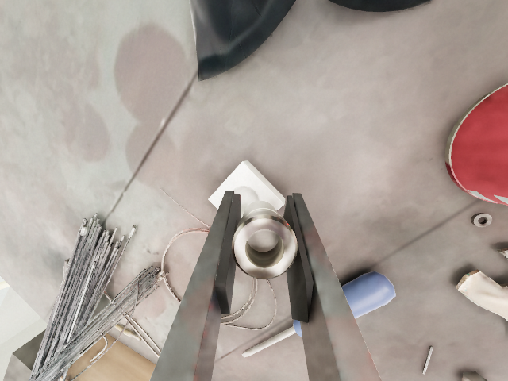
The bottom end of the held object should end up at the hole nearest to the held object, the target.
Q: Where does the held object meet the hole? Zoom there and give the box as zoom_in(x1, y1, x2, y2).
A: zoom_in(190, 140, 340, 290)
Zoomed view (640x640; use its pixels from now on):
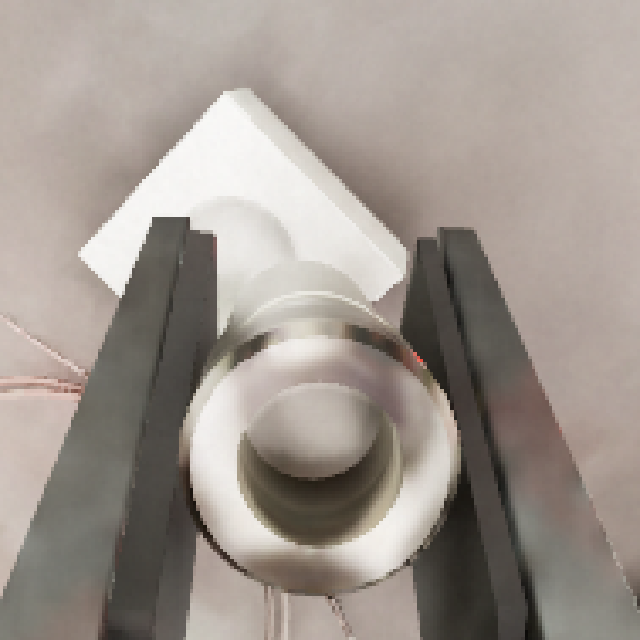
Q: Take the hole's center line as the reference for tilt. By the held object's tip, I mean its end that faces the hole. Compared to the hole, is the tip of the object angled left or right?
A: Left.
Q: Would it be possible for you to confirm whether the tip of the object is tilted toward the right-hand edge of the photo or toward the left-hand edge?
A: It is tilted toward the left-hand edge.
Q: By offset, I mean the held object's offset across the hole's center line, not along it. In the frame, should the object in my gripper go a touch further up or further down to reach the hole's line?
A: up
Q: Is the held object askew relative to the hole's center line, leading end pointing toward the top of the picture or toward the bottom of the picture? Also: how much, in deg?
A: 10 degrees down
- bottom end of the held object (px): [301, 332]
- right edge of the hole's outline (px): [296, 265]
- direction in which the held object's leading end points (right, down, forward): [0.00, -0.05, 1.00]
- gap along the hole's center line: 23.2 mm
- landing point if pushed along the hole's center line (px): [325, 281]
